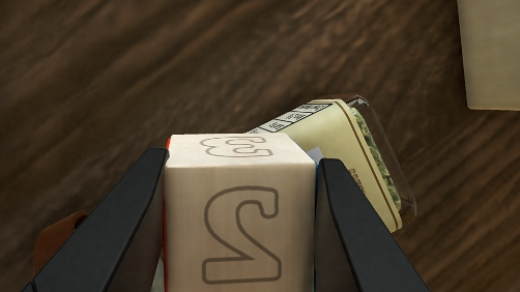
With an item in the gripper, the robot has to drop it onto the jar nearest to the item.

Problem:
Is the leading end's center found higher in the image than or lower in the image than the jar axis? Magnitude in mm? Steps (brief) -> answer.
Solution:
Leading end at (229, 187), jar at (248, 229)
Gap along the axis ≈ 4.1 mm
Pushed straight on, it lands at (228, 184)
Its miss has a component of 45.1 px toward the top of the picture
Scale that way ≈ 3.64 px/mm
Offset = 45.1 / 3.64 = 12.4 mm
Answer: 12.4 mm higher
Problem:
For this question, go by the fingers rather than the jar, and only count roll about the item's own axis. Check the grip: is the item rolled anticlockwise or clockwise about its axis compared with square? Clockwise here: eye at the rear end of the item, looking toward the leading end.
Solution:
anticlockwise
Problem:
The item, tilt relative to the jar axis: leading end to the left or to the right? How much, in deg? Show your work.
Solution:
Leading end at (229, 187)
20 mm back along its center line: (235, 216)
If it were straight, that would be at (234, 205)
The difference has a component of 1.3 px to the right
At about 4.55 px/mm, that's 1.3 / 4.55 = 0.3 mm
Its rear end leans asin(0.3 / 20) = 1° that way, so its leading end points to the left
Answer: 1 degree left
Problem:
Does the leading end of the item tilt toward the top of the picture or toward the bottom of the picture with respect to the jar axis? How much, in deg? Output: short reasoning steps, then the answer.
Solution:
Leading end at (229, 187)
20 mm back along its center line: (235, 216)
If it were straight, that would be at (234, 205)
The difference has a component of 10.9 px toward the bottom of the picture
At about 4.54 px/mm, that's 10.9 / 4.54 = 2.4 mm
Its rear end leans asin(2.4 / 20) = 7° that way, so its leading end points toward the top of the picture
Answer: 7 degrees up
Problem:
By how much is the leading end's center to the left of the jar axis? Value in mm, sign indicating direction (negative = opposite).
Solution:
5.4
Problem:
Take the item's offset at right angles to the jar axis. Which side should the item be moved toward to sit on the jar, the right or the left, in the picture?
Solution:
right
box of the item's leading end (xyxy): [168, 132, 289, 243]
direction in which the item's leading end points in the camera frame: [-0.11, -0.13, 0.99]
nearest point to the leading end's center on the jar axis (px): (250, 234)
